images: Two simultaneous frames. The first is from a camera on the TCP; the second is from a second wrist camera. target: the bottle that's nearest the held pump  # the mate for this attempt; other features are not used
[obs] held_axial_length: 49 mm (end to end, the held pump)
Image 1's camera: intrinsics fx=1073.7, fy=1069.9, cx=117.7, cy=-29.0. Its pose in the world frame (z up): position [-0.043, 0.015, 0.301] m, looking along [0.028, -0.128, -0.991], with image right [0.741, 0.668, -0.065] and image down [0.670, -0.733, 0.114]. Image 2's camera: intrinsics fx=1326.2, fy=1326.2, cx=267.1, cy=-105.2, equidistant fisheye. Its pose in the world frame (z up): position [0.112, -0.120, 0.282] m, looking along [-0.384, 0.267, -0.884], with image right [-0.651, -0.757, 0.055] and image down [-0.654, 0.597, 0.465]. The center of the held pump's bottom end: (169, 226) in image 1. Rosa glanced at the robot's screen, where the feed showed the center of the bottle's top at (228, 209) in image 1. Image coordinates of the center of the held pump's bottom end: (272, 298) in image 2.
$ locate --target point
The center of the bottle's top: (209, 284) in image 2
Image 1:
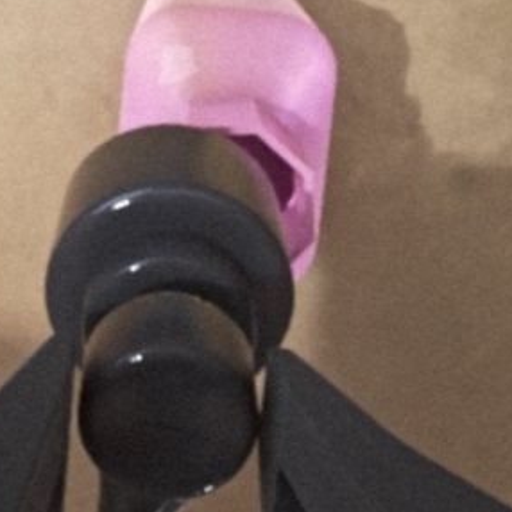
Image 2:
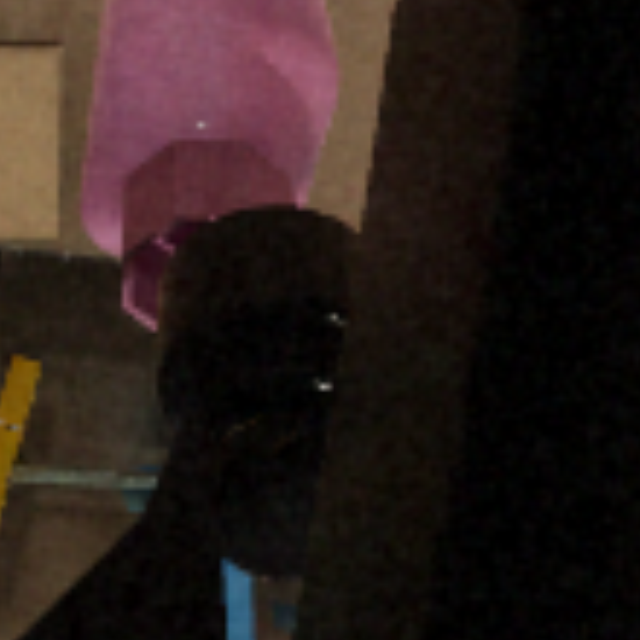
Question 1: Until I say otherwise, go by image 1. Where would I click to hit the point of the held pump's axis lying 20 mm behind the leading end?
(168, 293)

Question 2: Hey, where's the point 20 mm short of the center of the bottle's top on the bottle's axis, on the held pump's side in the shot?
(233, 255)

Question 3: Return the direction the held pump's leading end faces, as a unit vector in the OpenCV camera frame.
[0.05, -0.24, 0.97]

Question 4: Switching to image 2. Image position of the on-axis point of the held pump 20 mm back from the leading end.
(280, 383)

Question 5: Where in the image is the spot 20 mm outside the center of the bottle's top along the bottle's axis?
(212, 379)

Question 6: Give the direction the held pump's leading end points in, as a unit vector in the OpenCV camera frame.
[-0.06, -0.35, 0.94]

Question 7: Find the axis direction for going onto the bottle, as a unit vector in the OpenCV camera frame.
[-0.05, -0.46, 0.88]

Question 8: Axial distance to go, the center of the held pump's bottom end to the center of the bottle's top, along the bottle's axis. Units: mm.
4.2 mm

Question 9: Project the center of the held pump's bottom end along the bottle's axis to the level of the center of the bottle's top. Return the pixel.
(270, 280)

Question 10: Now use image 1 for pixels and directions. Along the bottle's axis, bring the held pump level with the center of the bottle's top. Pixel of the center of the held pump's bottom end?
(169, 217)

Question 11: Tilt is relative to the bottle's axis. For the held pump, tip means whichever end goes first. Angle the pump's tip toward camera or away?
away

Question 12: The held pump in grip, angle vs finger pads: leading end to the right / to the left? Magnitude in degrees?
2 degrees right

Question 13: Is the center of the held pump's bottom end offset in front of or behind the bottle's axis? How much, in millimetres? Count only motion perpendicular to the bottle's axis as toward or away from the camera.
1.3 mm behind

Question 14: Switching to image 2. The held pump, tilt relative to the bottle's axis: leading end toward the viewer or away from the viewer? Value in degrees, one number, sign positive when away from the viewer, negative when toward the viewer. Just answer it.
+7

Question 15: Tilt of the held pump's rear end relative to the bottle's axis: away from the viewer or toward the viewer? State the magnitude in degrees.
7 degrees toward
